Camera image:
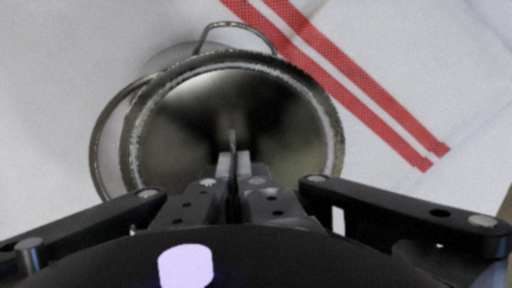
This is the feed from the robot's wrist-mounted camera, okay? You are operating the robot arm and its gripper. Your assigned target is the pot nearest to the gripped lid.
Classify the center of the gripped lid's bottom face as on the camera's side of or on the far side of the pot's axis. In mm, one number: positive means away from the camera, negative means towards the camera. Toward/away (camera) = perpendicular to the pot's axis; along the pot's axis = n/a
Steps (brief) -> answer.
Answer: Leading end at (234, 159), pot at (197, 169)
Gap along the axis ≈ 1.6 mm
Pushed straight on, it lands at (234, 157)
Its miss has a component of 13.2 px towards the camera
Scale that way ≈ 1.91 px/mm
Offset = 13.2 / 1.91 = 6.9 mm
So: -6.9
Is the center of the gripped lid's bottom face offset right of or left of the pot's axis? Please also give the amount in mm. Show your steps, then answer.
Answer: Leading end at (234, 159), pot at (197, 169)
Gap along the axis ≈ 1.6 mm
Pushed straight on, it lands at (234, 157)
Its miss has a component of 36.0 px right
Scale that way ≈ 2.2 px/mm
Offset = 36.0 / 2.2 = 16.4 mm
So: right, 16.4 mm
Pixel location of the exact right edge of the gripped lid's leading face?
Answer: (328, 161)
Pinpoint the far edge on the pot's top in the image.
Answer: (196, 251)
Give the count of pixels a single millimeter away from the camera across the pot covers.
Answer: 1.9
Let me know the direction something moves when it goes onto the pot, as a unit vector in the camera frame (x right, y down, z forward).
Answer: [-0.07, -0.45, 0.89]
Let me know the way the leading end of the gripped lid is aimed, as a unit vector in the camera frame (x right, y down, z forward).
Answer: [-0.09, -0.43, 0.90]
